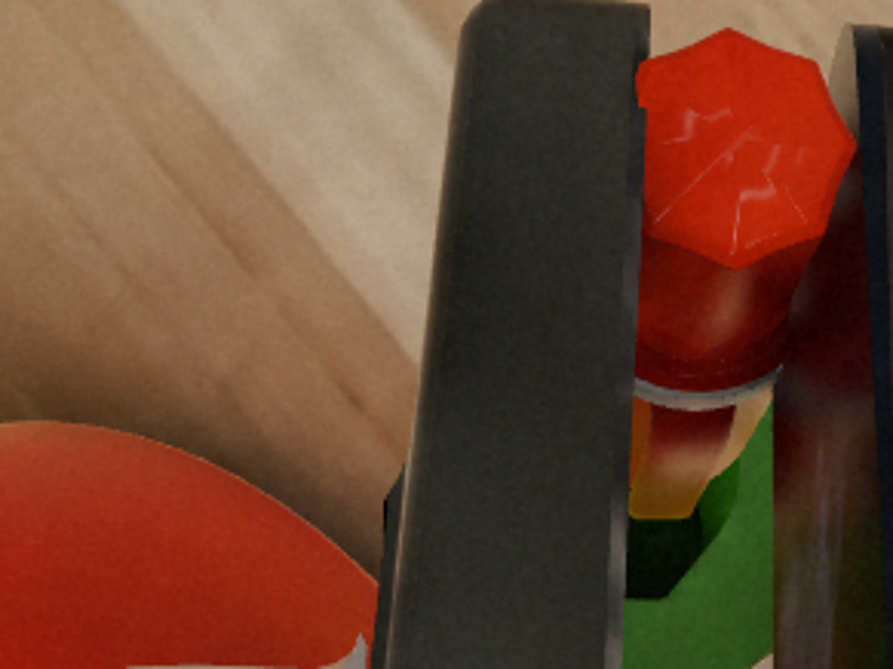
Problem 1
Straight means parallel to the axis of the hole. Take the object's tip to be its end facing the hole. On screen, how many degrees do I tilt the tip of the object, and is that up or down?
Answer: 2°, down
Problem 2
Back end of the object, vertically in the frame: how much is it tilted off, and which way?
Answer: 2°, down
